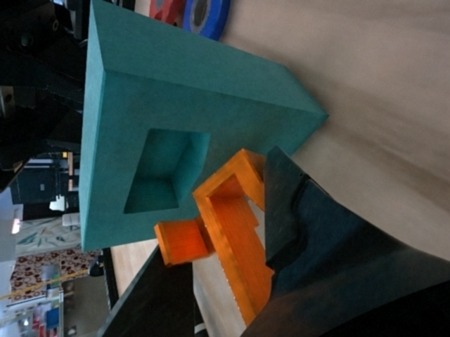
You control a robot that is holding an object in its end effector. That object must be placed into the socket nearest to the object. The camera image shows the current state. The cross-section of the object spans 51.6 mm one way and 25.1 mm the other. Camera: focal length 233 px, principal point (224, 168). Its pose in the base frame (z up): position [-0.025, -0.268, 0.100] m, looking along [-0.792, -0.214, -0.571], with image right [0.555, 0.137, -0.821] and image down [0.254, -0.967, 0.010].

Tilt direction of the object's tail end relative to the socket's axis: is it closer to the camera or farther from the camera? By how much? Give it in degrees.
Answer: 4 deg farther

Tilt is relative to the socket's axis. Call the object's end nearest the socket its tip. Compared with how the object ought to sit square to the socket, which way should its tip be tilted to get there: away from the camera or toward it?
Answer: Away from the camera

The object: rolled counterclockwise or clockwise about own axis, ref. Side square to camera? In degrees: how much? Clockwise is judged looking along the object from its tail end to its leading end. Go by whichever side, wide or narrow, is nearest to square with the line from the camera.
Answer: 35 deg counterclockwise

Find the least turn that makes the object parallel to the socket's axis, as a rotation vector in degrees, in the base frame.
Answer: [-2, -3, 2]

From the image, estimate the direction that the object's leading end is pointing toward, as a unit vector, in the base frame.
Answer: [-0.78, 0.63, 0.07]

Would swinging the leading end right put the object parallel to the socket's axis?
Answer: Yes

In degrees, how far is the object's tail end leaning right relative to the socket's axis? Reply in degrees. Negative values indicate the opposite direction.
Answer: 2

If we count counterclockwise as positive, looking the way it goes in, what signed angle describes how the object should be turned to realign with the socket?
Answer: 18°

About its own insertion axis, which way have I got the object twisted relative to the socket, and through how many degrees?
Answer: Clockwise, through 18 degrees.

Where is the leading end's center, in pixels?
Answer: (213, 193)

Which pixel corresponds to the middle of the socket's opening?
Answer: (168, 178)

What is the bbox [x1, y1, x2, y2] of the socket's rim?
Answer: [124, 129, 209, 214]

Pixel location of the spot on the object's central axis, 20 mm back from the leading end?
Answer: (234, 239)

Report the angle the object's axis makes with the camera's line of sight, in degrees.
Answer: 68

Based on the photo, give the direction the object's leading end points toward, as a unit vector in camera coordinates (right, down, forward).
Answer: [-0.40, -0.80, 0.44]

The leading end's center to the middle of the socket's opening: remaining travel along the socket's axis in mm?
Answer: 13.7 mm

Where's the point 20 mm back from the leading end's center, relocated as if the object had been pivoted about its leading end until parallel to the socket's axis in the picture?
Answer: (232, 240)

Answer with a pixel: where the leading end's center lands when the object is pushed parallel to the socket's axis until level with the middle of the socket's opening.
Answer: (202, 166)
